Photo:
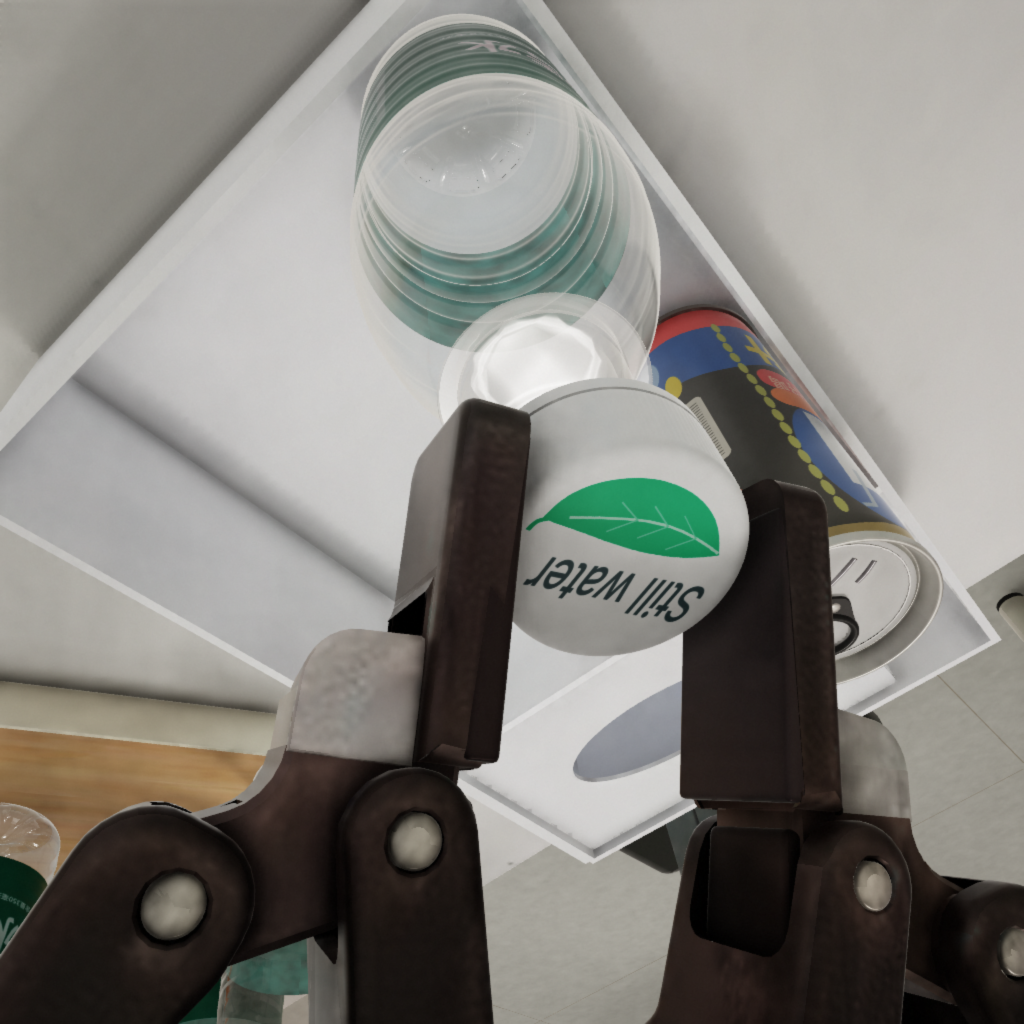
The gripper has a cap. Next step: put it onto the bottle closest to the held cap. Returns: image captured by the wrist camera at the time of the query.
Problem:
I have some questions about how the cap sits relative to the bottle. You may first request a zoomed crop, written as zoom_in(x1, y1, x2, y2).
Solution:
zoom_in(350, 230, 740, 620)
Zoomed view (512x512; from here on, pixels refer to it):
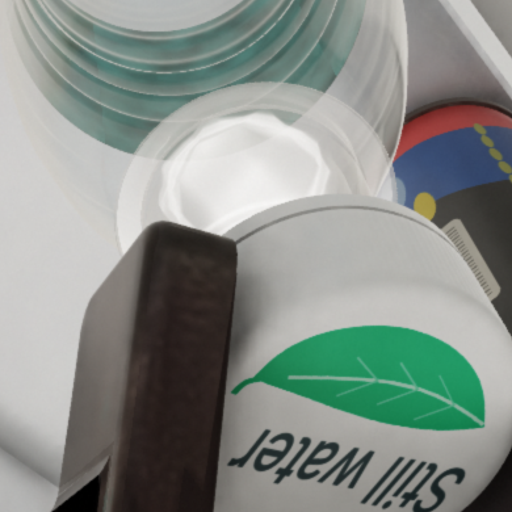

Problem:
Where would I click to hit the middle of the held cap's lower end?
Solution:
(318, 341)

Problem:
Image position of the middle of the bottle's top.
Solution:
(282, 303)

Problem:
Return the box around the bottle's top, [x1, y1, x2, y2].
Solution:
[158, 191, 407, 401]

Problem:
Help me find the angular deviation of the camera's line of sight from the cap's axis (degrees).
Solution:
35

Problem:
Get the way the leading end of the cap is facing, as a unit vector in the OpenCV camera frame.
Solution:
[-0.15, -0.54, 0.83]

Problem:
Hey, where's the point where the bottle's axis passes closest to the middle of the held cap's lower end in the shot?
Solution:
(287, 318)

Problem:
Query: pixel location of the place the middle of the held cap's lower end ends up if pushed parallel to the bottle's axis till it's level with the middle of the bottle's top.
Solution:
(314, 326)

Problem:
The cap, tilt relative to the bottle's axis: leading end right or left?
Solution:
Left

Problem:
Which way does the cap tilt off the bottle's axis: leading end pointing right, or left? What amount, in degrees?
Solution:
3° left

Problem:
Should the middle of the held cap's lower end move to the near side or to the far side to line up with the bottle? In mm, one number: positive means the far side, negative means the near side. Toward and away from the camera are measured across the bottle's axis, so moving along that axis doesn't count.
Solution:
-4.0

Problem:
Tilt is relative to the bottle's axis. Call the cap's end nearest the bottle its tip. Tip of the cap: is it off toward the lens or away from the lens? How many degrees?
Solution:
Away from the lens, 4°

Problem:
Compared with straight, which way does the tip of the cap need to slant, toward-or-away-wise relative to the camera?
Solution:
Toward the camera

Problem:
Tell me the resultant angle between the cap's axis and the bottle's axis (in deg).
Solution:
5
